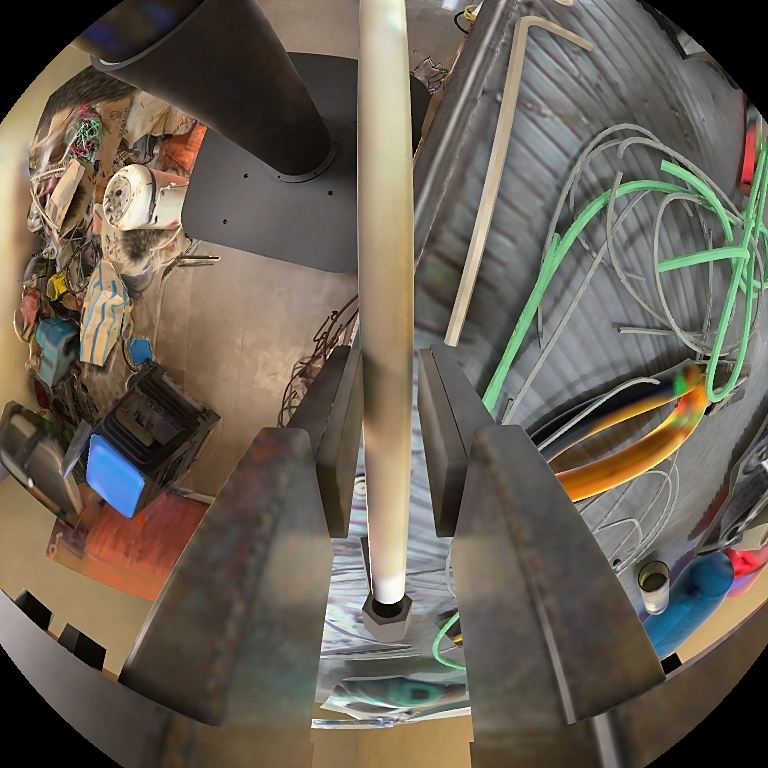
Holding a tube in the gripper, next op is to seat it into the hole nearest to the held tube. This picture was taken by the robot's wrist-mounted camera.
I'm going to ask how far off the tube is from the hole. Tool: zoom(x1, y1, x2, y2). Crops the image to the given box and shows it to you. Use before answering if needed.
zoom(330, 500, 500, 670)
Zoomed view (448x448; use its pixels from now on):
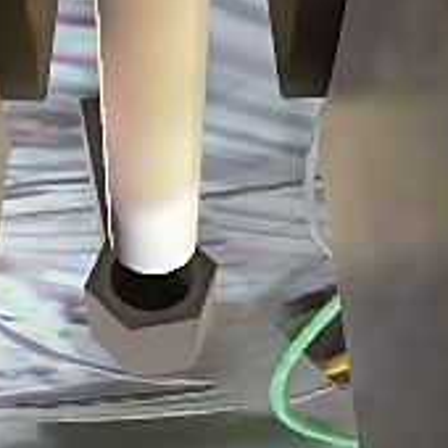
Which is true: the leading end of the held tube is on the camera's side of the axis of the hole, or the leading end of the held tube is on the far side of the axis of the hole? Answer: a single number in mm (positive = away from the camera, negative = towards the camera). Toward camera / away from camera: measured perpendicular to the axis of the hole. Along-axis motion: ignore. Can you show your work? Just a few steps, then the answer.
Leading end at (153, 242), hole at (151, 275)
Gap along the axis ≈ 16.6 mm
Pushed straight in, it lands at (153, 282)
Its miss has a component of 6.7 px towards the camera
Scale that way ≈ 4.38 px/mm
Offset = 6.7 / 4.38 = 1.5 mm
Answer: -1.5
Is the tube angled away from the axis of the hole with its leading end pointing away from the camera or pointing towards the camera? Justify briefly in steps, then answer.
If it were straight, the tube would be seen about 30° from end-on
It's seen about 34° from end-on
Its tail end leans 34 - 30 = 4° away from the camera, so its leading end points towards the camera
Answer: Towards
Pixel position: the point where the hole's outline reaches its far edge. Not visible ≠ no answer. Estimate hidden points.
(151, 241)
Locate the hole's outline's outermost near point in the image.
(151, 311)
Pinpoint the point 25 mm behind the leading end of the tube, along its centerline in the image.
(153, 155)
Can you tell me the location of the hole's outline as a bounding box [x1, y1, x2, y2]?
[109, 242, 193, 310]
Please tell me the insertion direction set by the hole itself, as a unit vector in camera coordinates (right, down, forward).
[0.01, 0.92, 0.39]
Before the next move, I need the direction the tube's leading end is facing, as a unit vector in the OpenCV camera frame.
[0.01, 0.95, 0.32]
